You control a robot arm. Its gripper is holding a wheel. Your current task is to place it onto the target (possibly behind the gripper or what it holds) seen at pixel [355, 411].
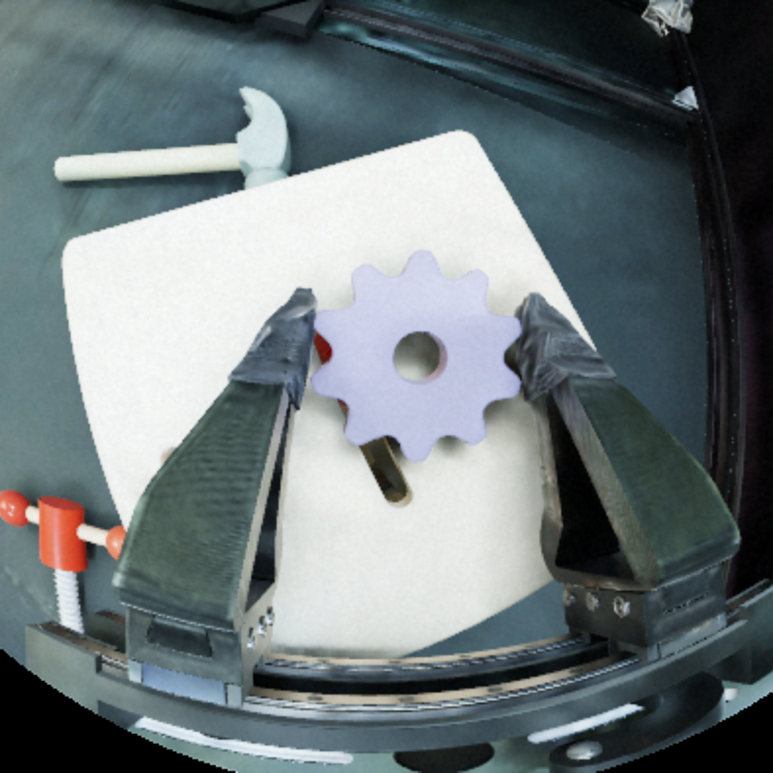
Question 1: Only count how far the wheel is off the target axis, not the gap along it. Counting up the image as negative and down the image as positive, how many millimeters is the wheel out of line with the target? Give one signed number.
-15.3 mm
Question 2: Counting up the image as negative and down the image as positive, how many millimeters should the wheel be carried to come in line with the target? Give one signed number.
+15.3 mm
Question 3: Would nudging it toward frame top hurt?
Yes
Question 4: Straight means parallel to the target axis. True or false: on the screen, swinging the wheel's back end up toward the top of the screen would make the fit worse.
False
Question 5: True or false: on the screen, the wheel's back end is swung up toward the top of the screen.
False
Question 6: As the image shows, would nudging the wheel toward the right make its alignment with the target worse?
Yes
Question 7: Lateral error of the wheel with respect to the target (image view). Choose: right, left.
Right
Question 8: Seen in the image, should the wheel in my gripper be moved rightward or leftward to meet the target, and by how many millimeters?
Leftward, 14.5 mm
